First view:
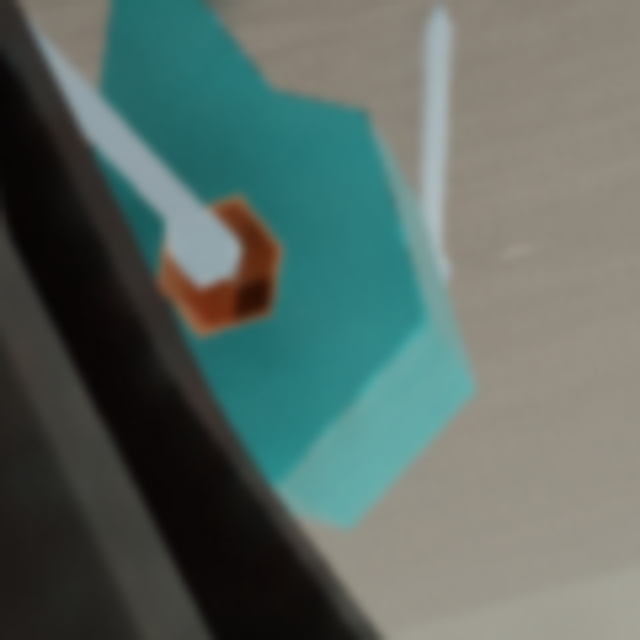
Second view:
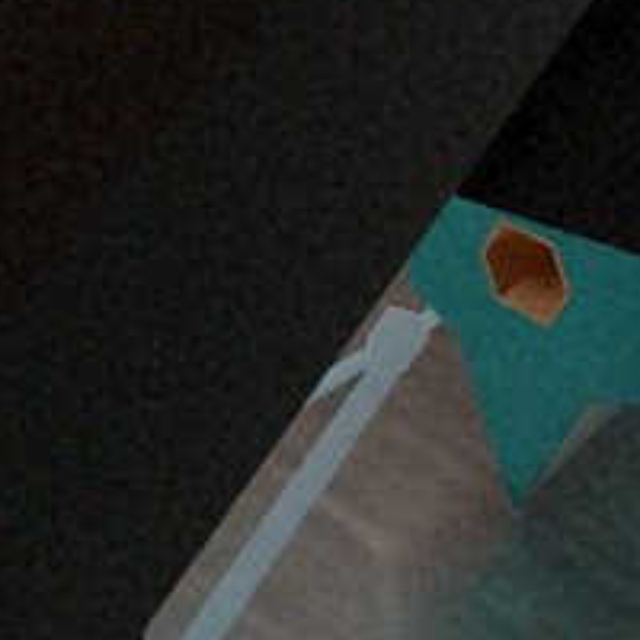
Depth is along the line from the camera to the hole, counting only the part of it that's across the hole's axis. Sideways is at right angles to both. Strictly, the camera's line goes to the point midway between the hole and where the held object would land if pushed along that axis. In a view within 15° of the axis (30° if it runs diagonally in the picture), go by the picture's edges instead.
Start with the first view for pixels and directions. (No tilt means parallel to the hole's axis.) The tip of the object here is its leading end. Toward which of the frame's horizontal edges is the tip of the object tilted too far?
Toward the bottom edge
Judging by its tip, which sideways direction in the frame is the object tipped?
Right
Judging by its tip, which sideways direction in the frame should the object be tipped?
Left
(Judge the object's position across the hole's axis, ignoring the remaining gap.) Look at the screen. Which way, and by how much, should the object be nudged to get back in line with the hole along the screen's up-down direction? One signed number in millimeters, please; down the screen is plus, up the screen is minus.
-2 mm
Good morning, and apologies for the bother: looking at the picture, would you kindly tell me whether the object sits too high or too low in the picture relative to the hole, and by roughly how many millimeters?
Too low, by 2 mm
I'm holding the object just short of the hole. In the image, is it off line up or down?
down
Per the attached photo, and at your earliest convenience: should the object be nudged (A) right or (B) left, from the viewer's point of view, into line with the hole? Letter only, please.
B
